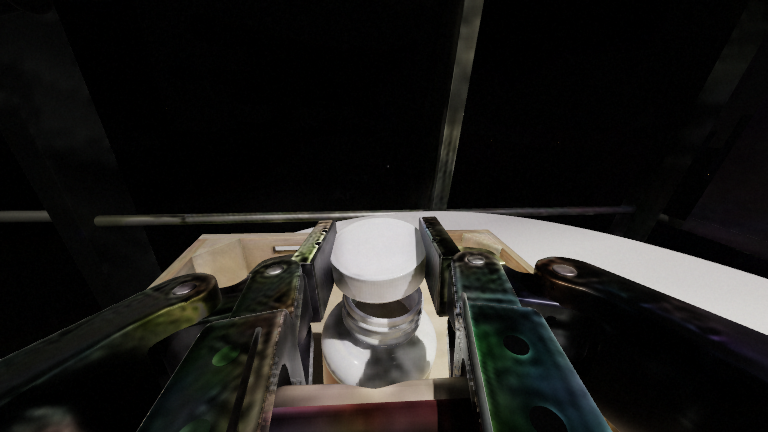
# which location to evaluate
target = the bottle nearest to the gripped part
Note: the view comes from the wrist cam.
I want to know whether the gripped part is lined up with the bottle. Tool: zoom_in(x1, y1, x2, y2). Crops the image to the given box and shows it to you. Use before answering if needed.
zoom_in(300, 190, 460, 350)
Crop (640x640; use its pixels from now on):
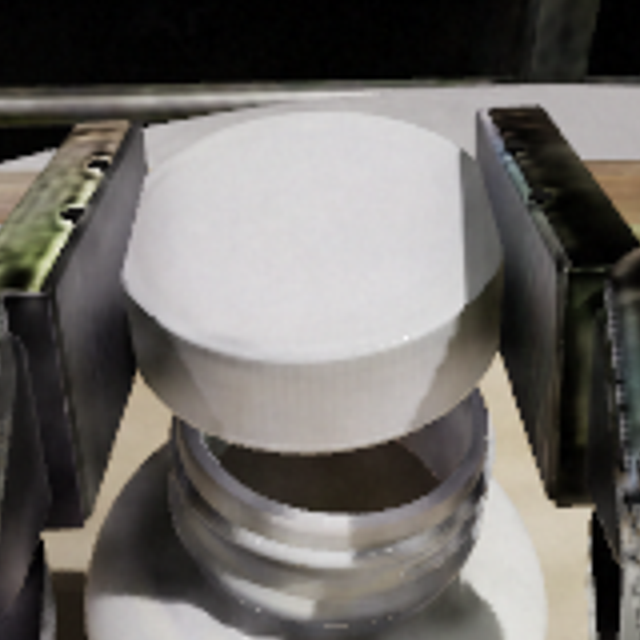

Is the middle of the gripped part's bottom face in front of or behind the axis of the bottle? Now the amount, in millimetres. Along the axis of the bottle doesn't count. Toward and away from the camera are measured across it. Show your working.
Leading end at (317, 299), bottle at (334, 398)
Gap along the axis ≈ 13.3 mm
Pushed straight on, it lands at (309, 395)
Its miss has a component of 0.7 px away from the viewer
Scale that way ≈ 6.25 px/mm
Offset = 0.7 / 6.25 = 0.1 mm
Final answer: behind, 0.1 mm

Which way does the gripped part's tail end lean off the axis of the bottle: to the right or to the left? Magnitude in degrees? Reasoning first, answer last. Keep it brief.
Leading end at (317, 299)
10 mm back along its center line: (312, 225)
If it were straight, that would be at (323, 219)
The difference has a component of 10.9 px to the left
At about 9.82 px/mm, that's 10.9 / 9.82 = 1.1 mm
Its tail end leans asin(1.1 / 10) = 6° that way, so its leading end points to the right
Final answer: left, 6°

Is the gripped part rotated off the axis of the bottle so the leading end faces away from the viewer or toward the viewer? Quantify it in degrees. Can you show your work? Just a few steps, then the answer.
Leading end at (317, 299)
10 mm back along its center line: (312, 225)
If it were straight, that would be at (323, 219)
The difference has a component of 5.9 px toward the viewer
At about 5.28 px/mm, that's 5.9 / 5.28 = 1.1 mm
Its tail end leans asin(1.1 / 10) = 6° that way, so its leading end points away from the viewer
Final answer: away, 6°

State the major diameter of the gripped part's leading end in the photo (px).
379 px

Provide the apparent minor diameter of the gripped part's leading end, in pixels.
265 px

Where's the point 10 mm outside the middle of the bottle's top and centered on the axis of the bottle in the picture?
(341, 327)

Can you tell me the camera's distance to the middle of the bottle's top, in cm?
11.1 cm

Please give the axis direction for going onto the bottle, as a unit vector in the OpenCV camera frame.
[-0.08, 0.90, 0.42]

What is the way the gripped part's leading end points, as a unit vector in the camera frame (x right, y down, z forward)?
[0.04, 0.86, 0.52]

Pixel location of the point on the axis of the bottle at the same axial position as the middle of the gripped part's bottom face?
(344, 302)
